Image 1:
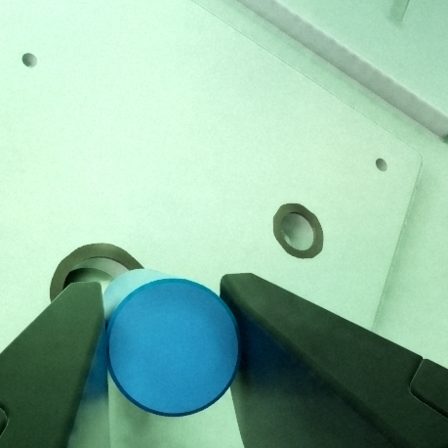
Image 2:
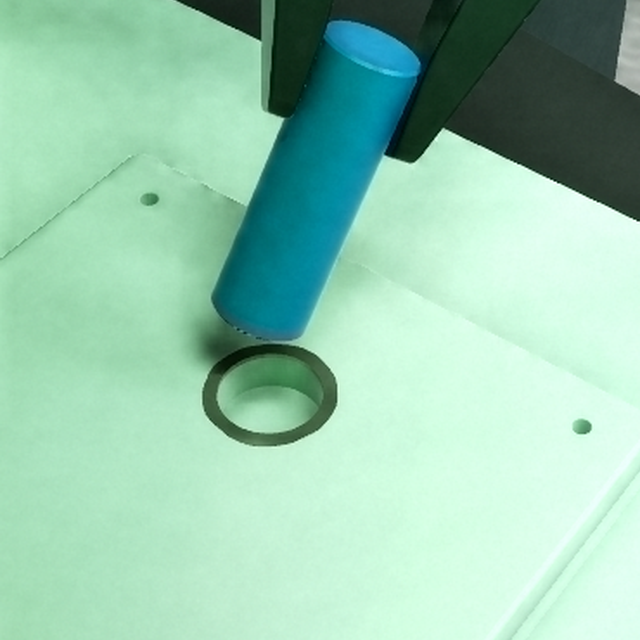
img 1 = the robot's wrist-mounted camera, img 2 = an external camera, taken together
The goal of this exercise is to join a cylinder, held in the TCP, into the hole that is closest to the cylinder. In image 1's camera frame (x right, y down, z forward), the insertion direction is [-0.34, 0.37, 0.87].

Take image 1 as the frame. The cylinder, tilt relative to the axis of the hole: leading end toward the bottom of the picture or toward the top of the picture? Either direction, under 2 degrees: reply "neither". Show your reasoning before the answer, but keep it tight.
Leading end at (143, 314)
30 mm back along its center line: (158, 329)
If it were straight, that would be at (223, 266)
The difference has a component of 63.8 px toward the bottom of the picture
At about 6.87 px/mm, that's 63.8 / 6.87 = 9.3 mm
Its rear end leans asin(9.3 / 30) = 18° that way, so its leading end points toward the top of the picture
Answer: Up
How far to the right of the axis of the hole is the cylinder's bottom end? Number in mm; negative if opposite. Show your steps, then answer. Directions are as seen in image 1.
Leading end at (143, 314), hole at (104, 299)
Gap along the axis ≈ 12.3 mm
Pushed straight in, it lands at (118, 328)
Its miss has a component of 14.2 px right
Scale that way ≈ 4.92 px/mm
Offset = 14.2 / 4.92 = 2.9 mm
Answer: 2.9
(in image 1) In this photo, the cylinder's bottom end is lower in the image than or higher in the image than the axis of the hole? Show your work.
Leading end at (143, 314), hole at (104, 299)
Gap along the axis ≈ 12.3 mm
Pushed straight in, it lands at (118, 328)
Its miss has a component of 28.2 px toward the bottom of the picture
Scale that way ≈ 5.16 px/mm
Offset = 28.2 / 5.16 = 5.5 mm
Answer: Lower
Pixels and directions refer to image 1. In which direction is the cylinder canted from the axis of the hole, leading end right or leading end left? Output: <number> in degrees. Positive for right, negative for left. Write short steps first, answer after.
Leading end at (143, 314)
30 mm back along its center line: (158, 329)
If it were straight, that would be at (223, 266)
The difference has a component of 58.5 px left
At about 6.4 px/mm, that's 58.5 / 6.4 = 9.1 mm
Its rear end leans asin(9.1 / 30) = 18° that way, so its leading end points right
Answer: 18
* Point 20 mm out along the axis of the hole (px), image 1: (144, 270)
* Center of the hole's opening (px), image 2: (270, 392)
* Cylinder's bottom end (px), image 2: (258, 313)
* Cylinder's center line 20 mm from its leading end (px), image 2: (302, 210)
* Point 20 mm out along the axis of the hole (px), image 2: (268, 307)
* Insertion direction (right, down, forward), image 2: [-0.09, 0.71, 0.70]
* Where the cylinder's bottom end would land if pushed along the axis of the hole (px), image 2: (259, 365)
